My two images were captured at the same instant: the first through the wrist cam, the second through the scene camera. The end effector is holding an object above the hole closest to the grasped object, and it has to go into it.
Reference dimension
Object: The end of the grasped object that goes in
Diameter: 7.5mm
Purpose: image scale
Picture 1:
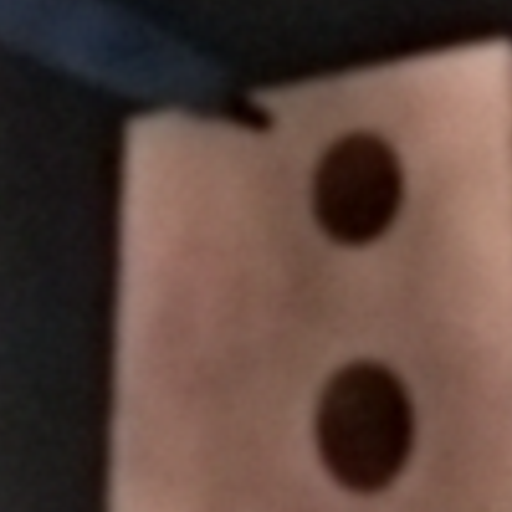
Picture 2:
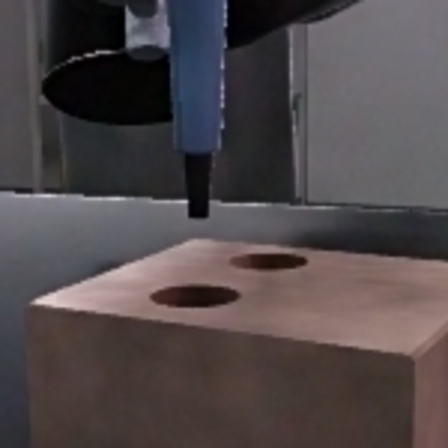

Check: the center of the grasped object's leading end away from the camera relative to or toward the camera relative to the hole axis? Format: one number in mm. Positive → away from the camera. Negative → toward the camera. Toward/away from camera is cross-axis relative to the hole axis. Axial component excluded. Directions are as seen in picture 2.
-4.4
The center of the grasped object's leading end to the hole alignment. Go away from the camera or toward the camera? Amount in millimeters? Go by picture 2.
4.4 mm away
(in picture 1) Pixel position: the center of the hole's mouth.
(356, 188)
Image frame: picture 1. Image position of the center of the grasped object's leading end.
(265, 122)
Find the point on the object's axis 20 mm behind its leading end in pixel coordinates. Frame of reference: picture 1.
(135, 59)
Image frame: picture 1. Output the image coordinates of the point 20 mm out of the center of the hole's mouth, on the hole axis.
(230, 123)
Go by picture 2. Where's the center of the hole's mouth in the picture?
(195, 295)
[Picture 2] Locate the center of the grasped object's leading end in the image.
(198, 217)
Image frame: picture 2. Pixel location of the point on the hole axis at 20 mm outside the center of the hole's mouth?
(192, 147)
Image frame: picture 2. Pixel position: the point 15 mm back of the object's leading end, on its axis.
(197, 100)
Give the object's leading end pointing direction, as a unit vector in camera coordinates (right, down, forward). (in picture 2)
[0.01, 0.99, 0.15]
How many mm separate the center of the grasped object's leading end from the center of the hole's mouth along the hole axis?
11.4 mm
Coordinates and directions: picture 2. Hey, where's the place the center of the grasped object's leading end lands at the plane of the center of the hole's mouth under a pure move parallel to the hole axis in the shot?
(200, 304)
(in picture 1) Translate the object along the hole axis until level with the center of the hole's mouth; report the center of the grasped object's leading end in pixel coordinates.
(335, 158)
